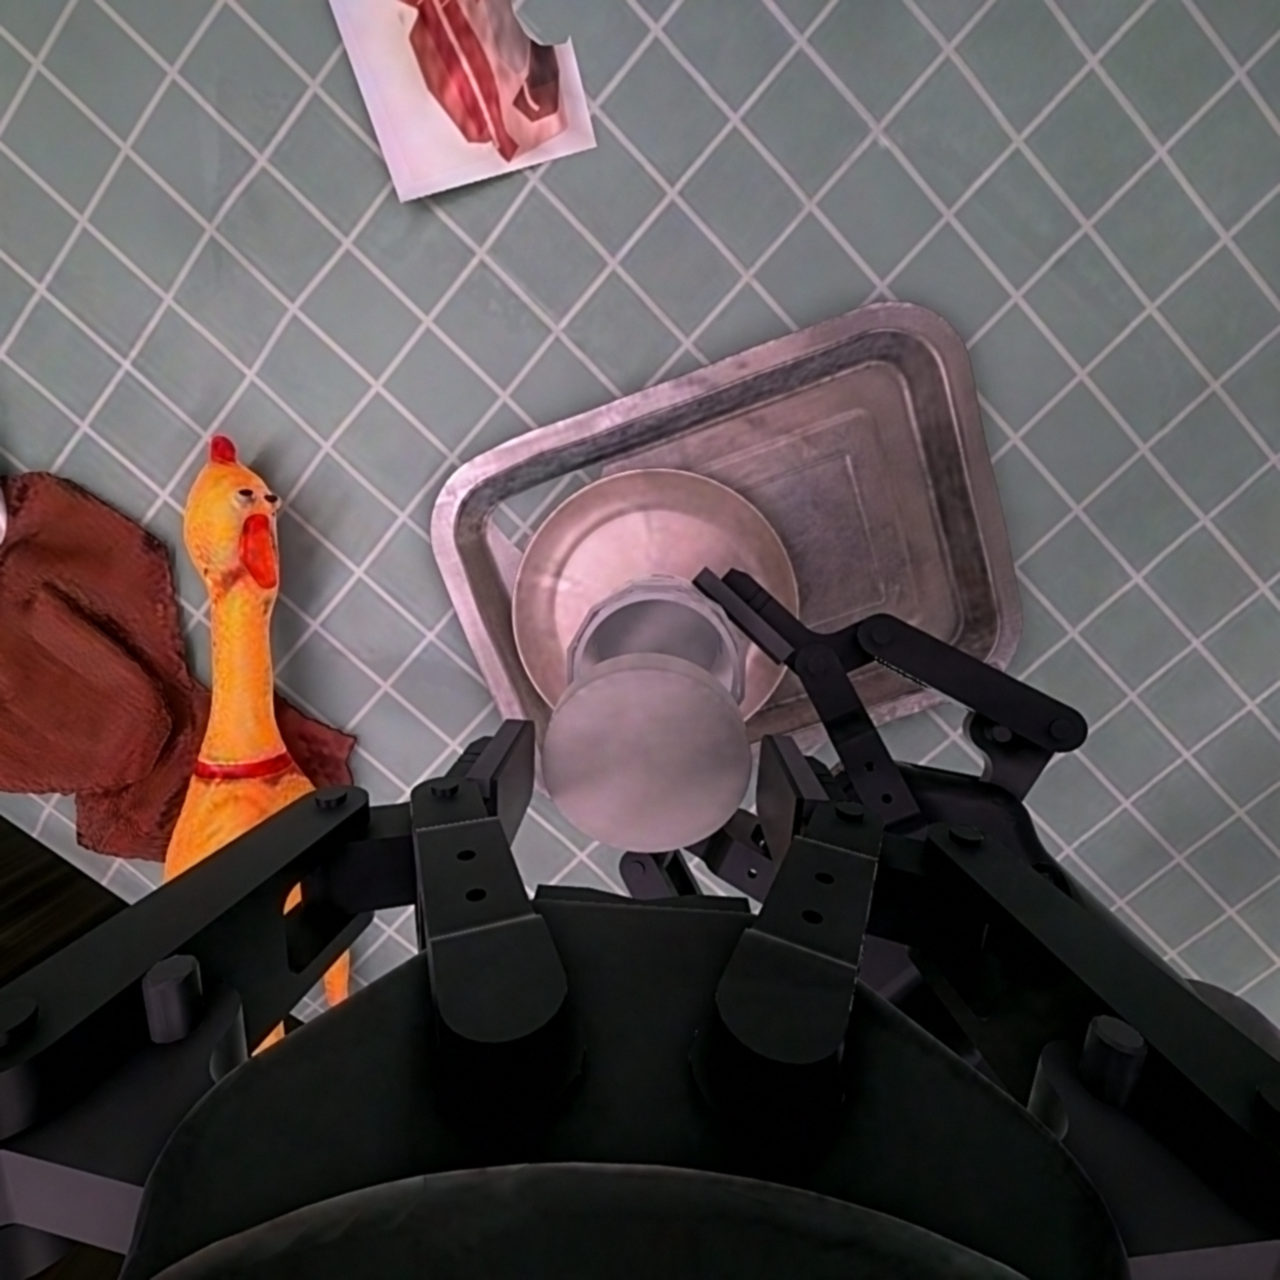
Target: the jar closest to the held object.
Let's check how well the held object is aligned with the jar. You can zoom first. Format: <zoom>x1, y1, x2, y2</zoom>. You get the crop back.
<zoom>400, 490, 870, 960</zoom>
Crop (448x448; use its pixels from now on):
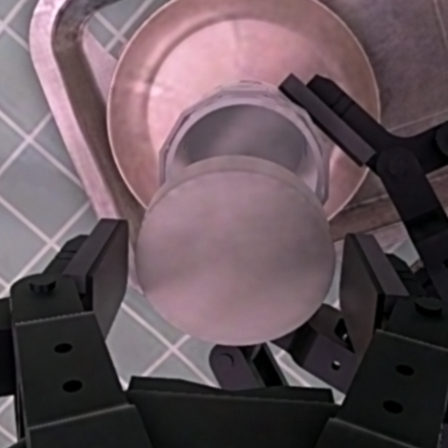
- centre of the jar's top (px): (244, 176)
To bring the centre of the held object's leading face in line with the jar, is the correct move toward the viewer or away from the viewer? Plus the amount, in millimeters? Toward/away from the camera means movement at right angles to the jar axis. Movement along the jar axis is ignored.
18.4 mm toward
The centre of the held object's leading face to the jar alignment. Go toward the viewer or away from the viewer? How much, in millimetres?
18.4 mm toward
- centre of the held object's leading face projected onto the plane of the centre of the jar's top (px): (241, 236)
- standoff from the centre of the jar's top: 7.0 mm
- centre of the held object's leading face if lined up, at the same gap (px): (244, 183)
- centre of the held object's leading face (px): (241, 246)
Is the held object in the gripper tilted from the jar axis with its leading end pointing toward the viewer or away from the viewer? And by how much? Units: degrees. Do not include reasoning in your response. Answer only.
8° toward
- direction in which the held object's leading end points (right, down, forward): [0.04, -0.35, 0.94]
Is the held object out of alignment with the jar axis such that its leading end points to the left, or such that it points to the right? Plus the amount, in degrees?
1° right
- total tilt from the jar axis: 8°
